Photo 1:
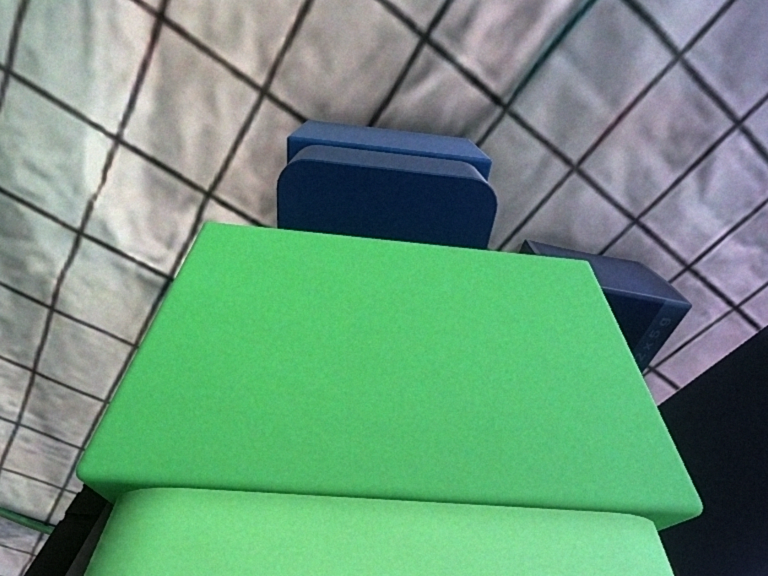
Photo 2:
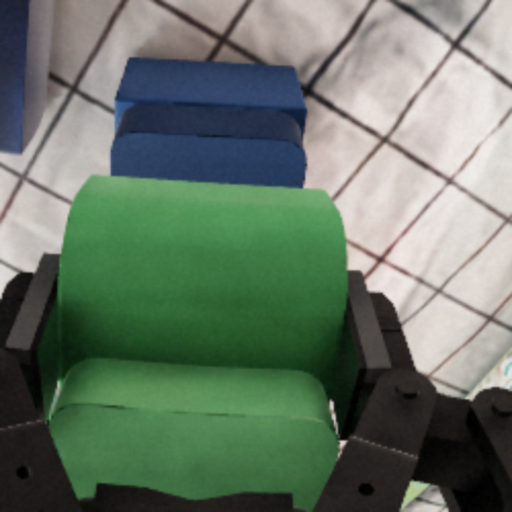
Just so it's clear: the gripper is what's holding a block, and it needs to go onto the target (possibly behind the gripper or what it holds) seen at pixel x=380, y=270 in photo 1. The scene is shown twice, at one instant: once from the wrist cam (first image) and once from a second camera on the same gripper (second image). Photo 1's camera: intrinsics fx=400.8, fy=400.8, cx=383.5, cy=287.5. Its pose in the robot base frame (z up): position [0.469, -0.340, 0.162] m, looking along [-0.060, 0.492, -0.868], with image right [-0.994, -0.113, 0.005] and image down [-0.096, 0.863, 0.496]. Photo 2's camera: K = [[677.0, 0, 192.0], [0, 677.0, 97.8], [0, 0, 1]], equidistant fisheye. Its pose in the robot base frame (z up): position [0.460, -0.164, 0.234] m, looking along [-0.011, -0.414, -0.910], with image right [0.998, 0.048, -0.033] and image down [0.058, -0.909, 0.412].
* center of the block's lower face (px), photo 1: (381, 349)
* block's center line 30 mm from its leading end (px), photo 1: (376, 501)
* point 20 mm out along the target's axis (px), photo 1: (379, 307)
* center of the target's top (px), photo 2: (204, 219)
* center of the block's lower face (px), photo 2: (200, 292)
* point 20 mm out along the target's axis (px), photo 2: (203, 257)
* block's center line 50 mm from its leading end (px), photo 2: (196, 388)
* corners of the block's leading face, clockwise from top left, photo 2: (89, 173), (327, 189), (301, 394), (85, 380)
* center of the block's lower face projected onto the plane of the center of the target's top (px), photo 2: (203, 217)
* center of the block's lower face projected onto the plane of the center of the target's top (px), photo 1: (381, 272)
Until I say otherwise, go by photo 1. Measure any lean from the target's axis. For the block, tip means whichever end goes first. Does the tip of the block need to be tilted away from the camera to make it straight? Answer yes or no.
yes
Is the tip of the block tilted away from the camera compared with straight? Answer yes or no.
no
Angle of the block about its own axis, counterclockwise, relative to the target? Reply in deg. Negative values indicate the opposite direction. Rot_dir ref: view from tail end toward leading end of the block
0
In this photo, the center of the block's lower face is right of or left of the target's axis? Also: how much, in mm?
0 mm
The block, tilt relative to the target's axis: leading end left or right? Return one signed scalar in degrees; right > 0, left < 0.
+1
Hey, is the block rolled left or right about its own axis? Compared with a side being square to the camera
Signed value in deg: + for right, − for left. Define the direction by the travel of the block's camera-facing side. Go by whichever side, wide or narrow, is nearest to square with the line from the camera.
+5
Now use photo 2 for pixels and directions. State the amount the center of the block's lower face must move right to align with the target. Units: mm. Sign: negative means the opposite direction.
0
